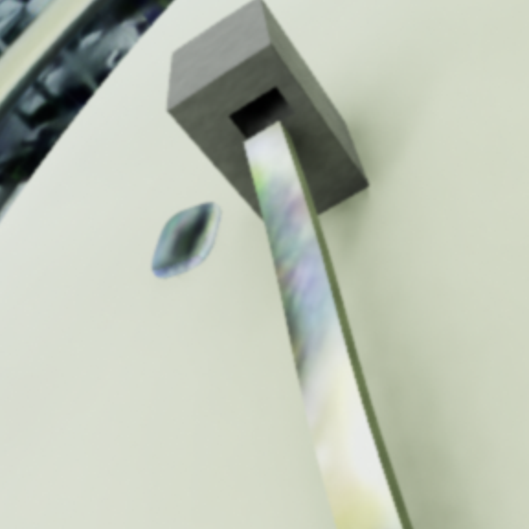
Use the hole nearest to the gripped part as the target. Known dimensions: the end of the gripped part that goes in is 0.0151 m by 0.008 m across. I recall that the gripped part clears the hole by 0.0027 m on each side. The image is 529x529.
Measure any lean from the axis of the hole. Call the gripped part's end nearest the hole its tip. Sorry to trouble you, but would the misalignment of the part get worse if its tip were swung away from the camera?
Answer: No
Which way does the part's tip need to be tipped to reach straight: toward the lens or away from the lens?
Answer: Away from the lens, by 7°.
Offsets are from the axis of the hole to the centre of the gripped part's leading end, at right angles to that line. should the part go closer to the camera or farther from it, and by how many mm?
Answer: closer to the camera, 6 mm
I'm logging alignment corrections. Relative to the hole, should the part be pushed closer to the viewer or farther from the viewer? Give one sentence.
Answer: It should be pushed closer to the viewer.
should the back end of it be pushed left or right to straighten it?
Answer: left
